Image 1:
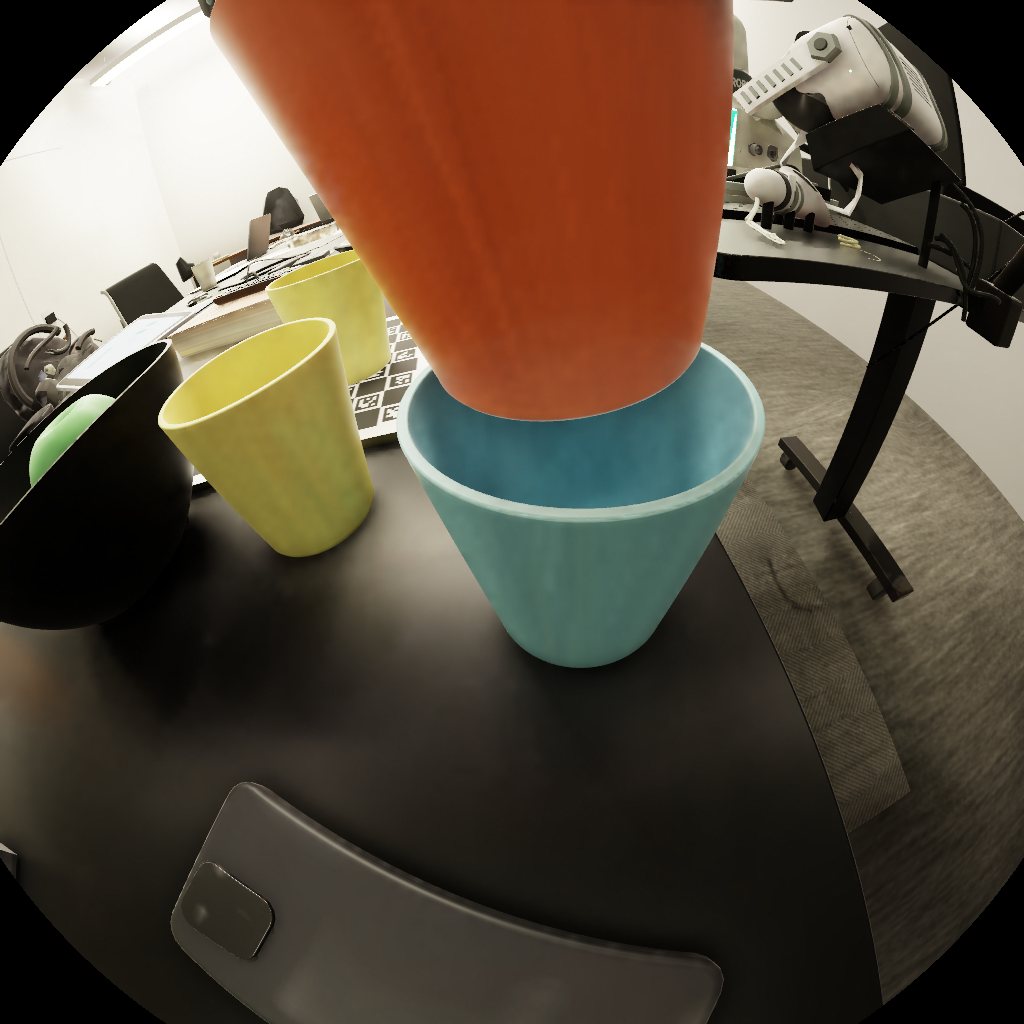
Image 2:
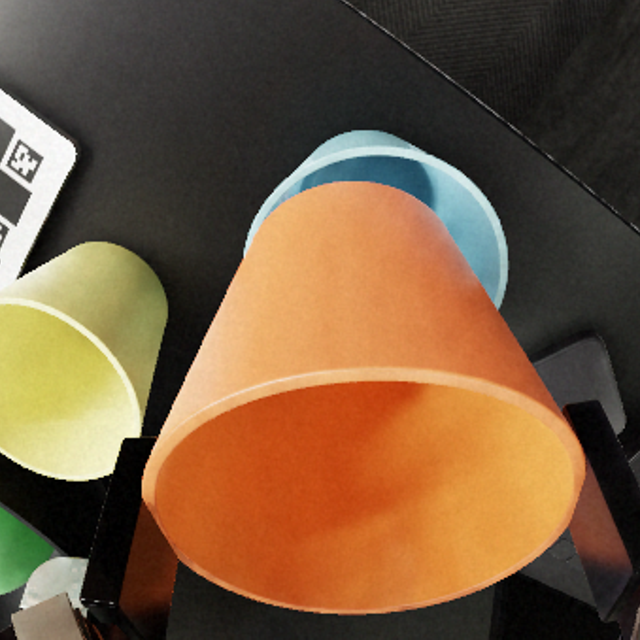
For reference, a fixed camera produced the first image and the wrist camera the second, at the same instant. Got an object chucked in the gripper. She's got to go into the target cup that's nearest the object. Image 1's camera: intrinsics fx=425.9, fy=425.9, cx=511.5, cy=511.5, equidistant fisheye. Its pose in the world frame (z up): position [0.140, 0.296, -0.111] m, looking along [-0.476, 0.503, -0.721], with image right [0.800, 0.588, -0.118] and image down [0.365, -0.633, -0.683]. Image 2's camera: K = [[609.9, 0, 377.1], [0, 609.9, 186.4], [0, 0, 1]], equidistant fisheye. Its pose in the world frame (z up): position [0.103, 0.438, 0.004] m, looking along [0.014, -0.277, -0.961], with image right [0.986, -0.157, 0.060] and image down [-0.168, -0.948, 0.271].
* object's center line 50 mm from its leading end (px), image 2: x=359, y=405
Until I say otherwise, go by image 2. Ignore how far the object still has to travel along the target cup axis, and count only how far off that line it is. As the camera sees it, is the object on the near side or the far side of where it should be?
the near side
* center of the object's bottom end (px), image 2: x=352, y=273
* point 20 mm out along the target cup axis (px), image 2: x=381, y=310
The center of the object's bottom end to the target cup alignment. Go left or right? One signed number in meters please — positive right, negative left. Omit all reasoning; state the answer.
0.007
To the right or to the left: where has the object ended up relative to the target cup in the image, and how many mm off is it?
To the left, 7 mm
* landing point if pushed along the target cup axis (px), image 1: x=567, y=363
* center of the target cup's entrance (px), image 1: x=580, y=381
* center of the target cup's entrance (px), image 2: x=377, y=278
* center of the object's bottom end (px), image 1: x=566, y=336
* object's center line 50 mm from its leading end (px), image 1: x=511, y=105
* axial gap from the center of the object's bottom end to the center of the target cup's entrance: 0.007 m
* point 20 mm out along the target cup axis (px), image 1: x=576, y=290
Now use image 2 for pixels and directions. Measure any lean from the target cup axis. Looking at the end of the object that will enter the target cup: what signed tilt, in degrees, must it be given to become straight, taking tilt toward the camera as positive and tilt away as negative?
-10°
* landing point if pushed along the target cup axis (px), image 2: x=351, y=263
